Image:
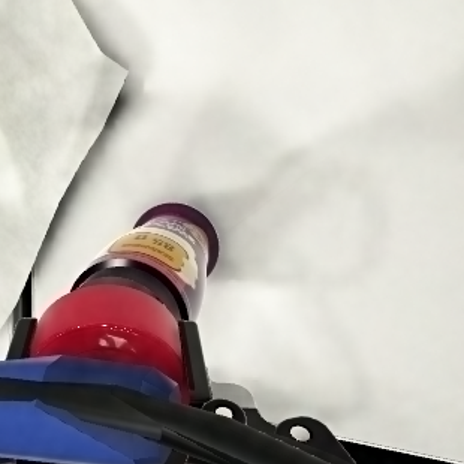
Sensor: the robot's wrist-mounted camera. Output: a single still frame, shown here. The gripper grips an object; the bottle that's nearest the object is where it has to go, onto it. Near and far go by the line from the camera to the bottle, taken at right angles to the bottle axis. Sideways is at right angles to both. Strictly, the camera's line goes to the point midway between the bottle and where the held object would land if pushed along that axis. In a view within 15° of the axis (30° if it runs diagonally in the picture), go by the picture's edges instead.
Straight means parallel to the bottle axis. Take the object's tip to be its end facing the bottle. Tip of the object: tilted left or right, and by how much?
Left by 19°

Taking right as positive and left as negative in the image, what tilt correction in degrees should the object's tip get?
19°

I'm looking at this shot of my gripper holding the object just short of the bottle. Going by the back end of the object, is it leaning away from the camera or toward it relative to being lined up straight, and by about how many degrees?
Away from the camera, 2°

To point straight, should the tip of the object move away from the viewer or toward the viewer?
away
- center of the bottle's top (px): (117, 332)
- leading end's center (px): (108, 345)
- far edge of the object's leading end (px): (76, 392)
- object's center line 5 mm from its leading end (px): (107, 355)
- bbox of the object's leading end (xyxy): [34, 283, 182, 399]
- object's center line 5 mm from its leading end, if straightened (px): (103, 352)
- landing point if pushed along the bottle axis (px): (117, 332)
